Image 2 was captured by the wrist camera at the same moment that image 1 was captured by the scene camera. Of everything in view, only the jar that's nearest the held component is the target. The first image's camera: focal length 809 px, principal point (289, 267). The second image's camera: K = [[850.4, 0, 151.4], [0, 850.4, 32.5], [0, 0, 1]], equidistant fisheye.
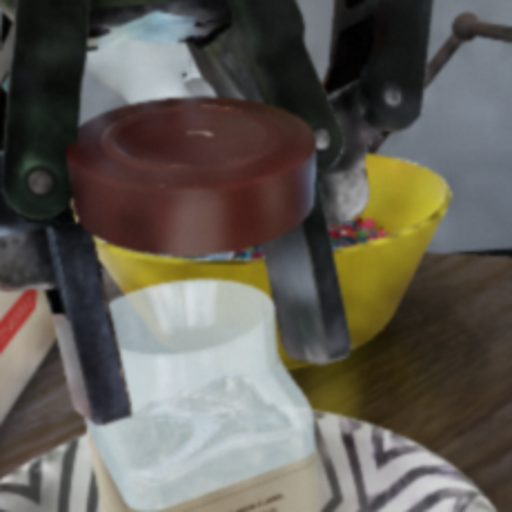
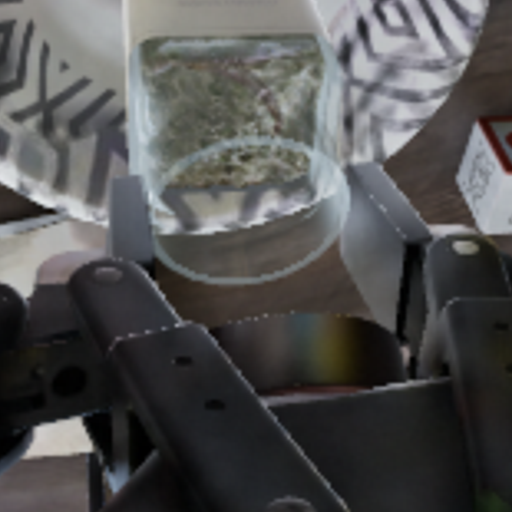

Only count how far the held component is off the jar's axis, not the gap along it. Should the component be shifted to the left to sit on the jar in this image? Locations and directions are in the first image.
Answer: Yes
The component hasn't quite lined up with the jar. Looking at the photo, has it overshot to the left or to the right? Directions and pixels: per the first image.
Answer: It has overshot to the right.
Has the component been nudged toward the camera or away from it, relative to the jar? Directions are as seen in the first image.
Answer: Toward it
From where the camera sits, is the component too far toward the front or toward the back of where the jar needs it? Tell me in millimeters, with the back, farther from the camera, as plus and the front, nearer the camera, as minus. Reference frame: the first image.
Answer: -9.6 mm
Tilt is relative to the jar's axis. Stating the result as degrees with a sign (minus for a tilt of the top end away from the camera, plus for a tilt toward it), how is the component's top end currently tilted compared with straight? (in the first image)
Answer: +9°
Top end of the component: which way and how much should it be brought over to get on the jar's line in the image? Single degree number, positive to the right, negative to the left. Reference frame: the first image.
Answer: -3°
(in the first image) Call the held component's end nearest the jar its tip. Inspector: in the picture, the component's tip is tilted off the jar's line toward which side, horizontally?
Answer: Left
